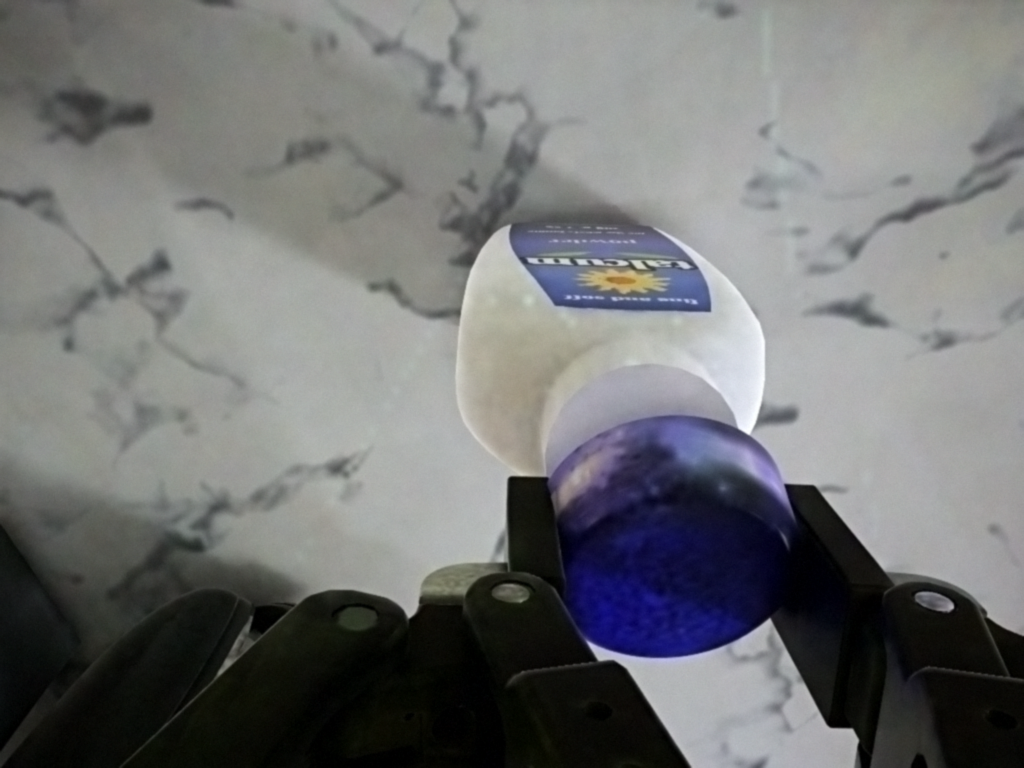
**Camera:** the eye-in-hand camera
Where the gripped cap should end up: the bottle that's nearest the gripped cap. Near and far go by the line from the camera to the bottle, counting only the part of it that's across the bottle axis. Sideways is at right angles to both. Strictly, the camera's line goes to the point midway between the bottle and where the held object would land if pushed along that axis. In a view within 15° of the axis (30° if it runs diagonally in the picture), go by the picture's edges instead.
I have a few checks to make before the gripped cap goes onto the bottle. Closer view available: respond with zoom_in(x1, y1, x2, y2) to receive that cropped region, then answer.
zoom_in(450, 328, 890, 768)
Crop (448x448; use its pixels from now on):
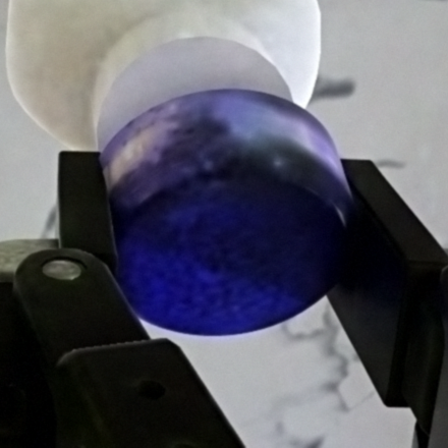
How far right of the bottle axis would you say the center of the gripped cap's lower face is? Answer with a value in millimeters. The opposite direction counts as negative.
0
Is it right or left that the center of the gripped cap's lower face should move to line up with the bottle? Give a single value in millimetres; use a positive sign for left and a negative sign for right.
0
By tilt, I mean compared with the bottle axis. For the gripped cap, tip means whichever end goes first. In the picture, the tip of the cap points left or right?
right
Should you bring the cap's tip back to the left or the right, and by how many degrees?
The left, 7.3°
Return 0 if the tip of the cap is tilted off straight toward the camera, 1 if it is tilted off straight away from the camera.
0
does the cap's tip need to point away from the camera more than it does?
yes
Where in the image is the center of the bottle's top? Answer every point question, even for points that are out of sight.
[196, 132]
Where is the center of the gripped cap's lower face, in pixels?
[214, 184]
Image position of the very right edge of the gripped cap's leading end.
[337, 150]
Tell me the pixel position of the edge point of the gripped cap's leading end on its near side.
[173, 94]
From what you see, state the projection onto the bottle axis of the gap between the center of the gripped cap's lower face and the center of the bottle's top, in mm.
21 mm
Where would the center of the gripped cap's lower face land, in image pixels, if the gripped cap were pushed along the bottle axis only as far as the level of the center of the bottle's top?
[195, 135]
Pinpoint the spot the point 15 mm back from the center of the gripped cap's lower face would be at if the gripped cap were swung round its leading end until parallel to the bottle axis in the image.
[230, 227]
